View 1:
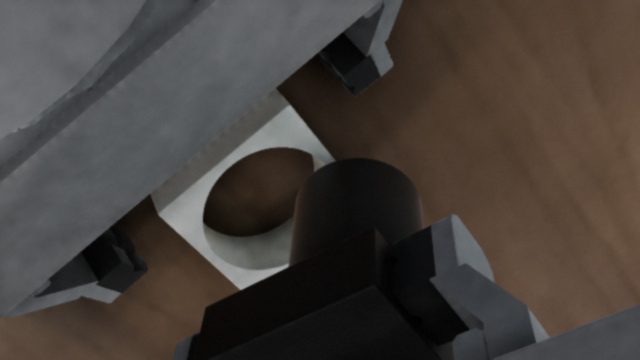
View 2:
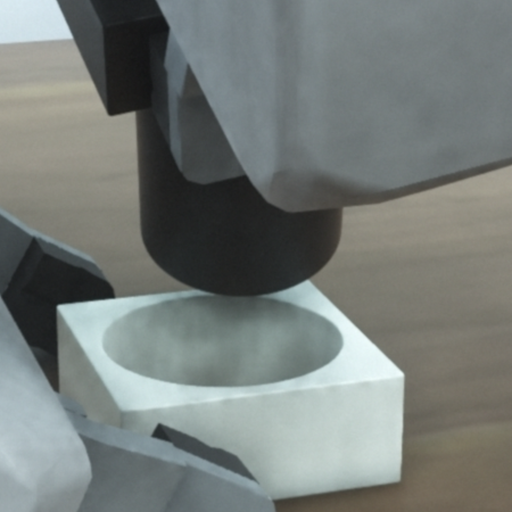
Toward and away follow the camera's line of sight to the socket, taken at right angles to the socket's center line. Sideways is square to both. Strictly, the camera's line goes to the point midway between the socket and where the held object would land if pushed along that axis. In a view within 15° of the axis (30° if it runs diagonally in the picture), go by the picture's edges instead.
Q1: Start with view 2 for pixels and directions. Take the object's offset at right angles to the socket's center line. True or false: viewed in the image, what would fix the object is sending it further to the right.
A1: False

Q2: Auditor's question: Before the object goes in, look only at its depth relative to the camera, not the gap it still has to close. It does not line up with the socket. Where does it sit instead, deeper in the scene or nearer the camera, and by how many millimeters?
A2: Deeper in the scene, 21.9 mm

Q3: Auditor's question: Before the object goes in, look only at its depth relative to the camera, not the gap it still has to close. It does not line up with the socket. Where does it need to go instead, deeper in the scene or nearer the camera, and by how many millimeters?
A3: Nearer the camera, 21.9 mm

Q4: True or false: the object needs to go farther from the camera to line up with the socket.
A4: False

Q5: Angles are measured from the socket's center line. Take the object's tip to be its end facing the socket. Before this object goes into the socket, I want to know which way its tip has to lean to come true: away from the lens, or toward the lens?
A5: Toward the lens
